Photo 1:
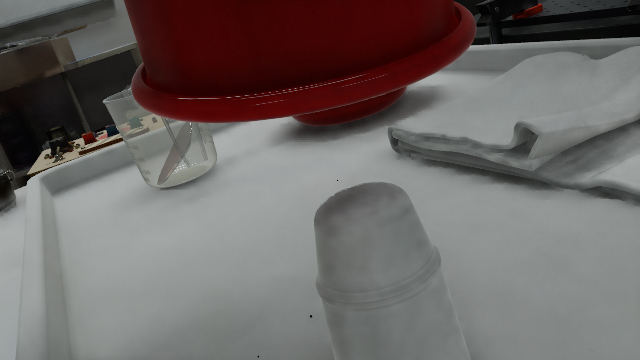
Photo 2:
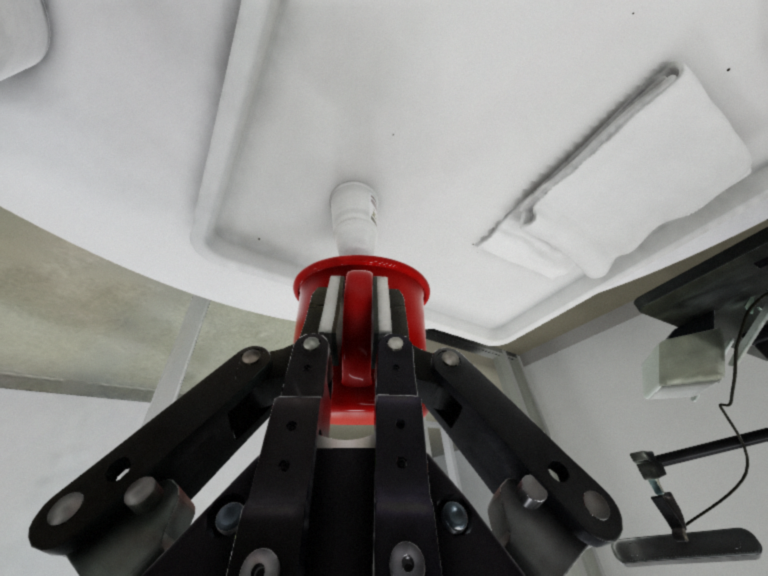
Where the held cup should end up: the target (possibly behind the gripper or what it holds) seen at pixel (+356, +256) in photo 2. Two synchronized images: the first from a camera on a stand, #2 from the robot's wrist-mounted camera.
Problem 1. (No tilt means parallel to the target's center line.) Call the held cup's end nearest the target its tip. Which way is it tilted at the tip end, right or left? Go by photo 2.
right
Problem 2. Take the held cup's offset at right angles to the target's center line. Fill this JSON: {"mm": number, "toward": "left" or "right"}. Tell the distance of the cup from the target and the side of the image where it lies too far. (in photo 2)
{"mm": 3.3, "toward": "right"}
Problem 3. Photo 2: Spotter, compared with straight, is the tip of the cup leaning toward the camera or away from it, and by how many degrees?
Toward the camera, 10°
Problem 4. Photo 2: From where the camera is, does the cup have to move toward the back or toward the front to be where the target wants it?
back
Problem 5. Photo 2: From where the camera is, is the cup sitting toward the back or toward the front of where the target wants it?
front
